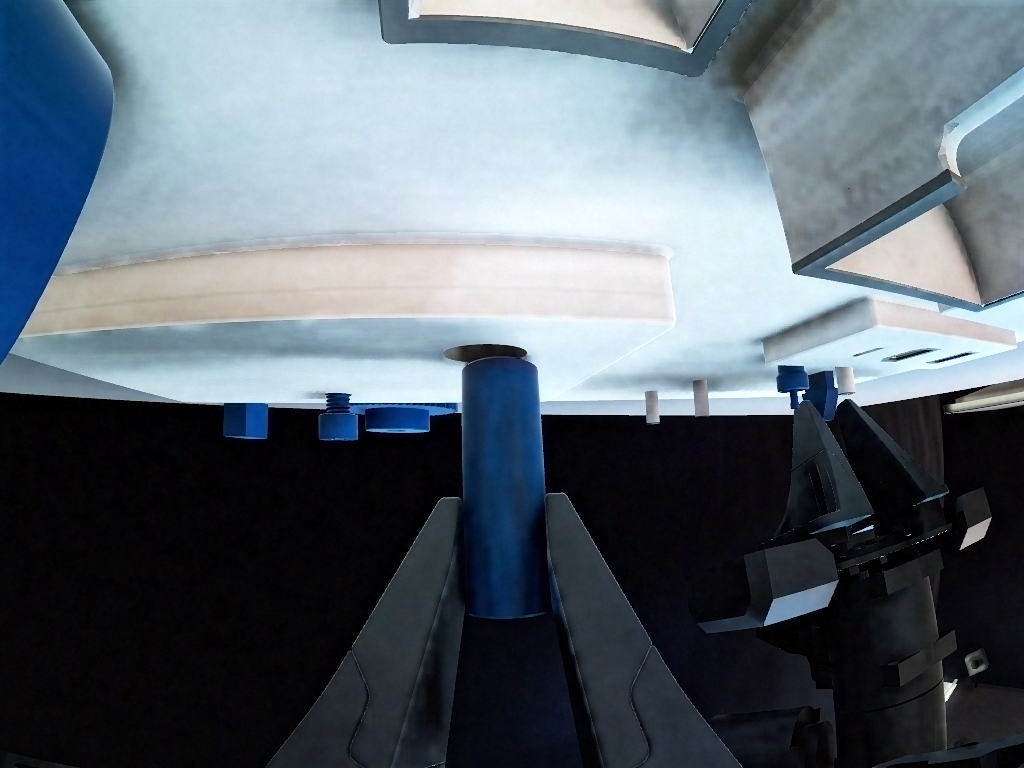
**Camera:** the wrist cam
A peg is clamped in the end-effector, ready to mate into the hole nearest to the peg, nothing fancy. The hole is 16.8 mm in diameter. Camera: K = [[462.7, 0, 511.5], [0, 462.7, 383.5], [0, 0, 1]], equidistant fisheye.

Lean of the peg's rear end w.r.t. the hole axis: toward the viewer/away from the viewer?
toward
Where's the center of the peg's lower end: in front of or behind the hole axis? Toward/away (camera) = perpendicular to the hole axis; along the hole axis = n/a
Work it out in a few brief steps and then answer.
Leading end at [499, 370], hole at [484, 354]
Gap along the axis ≈ 2.4 mm
Pushed straight in, it lands at [499, 359]
Its miss has a component of 5.1 px away from the viewer
Scale that way ≈ 1.04 px/mm
Offset = 5.1 / 1.04 = 4.9 mm
Answer: behind
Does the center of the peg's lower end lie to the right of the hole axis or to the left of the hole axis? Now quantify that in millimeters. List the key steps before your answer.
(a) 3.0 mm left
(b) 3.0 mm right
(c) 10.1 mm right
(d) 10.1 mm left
Leading end at [499, 370], hole at [484, 354]
Gap along the axis ≈ 2.4 mm
Pushed straight in, it lands at [499, 359]
Its miss has a component of 14.5 px to the right
Scale that way ≈ 4.84 px/mm
Offset = 14.5 / 4.84 = 3.0 mm
Answer: b
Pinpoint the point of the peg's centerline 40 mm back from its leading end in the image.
[506, 565]
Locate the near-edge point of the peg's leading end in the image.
[499, 355]
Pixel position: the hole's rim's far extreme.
[485, 363]
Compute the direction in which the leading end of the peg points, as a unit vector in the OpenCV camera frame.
[-0.04, -0.94, 0.34]
